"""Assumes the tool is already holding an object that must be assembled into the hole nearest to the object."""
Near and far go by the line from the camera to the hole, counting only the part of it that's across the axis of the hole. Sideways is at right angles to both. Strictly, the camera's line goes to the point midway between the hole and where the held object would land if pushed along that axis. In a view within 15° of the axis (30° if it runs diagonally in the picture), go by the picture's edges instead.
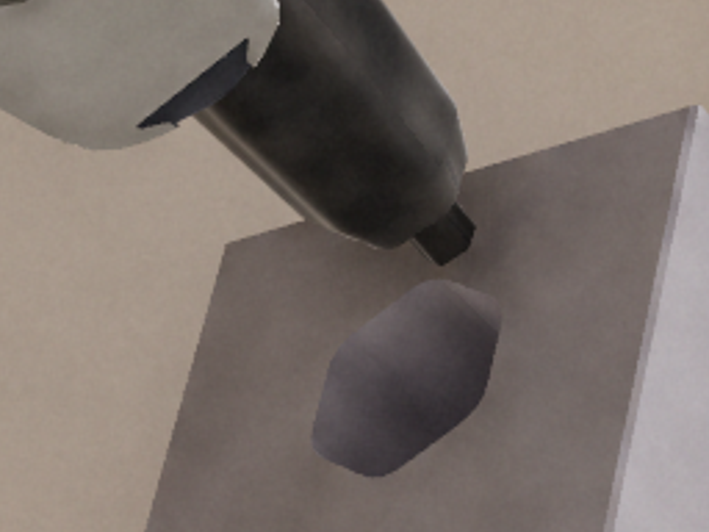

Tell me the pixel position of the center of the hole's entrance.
(405, 376)
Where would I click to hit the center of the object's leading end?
(449, 241)
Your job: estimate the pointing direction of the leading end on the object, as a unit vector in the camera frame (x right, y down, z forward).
[0.52, 0.60, 0.61]
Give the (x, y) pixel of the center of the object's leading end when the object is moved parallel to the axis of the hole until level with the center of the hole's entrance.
(467, 258)
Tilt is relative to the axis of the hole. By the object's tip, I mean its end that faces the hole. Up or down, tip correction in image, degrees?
Up 4°
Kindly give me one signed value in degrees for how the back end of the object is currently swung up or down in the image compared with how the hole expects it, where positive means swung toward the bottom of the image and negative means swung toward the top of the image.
-4°
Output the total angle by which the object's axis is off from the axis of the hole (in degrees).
4 deg
